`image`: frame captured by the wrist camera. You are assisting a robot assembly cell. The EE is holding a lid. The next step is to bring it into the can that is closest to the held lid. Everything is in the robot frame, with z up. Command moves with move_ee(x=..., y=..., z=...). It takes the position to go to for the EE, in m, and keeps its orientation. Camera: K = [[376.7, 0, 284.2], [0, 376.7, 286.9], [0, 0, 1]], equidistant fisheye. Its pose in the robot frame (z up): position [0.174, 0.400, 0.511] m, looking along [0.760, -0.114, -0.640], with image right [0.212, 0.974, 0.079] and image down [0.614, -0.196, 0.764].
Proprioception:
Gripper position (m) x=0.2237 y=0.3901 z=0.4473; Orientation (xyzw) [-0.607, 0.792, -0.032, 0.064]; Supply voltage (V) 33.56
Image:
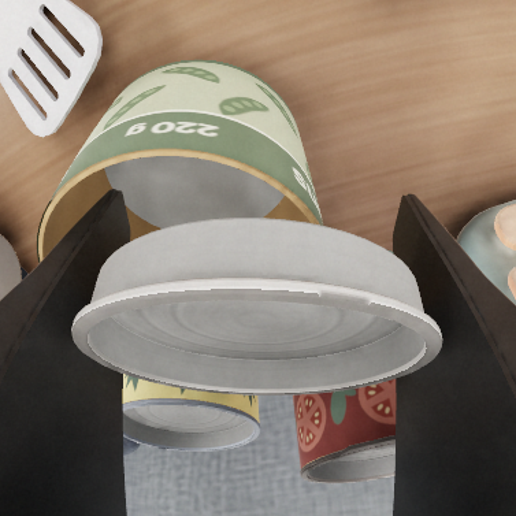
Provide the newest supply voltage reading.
33.56 V
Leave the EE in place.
move_ee(x=0.2237, y=0.3901, z=0.4473)
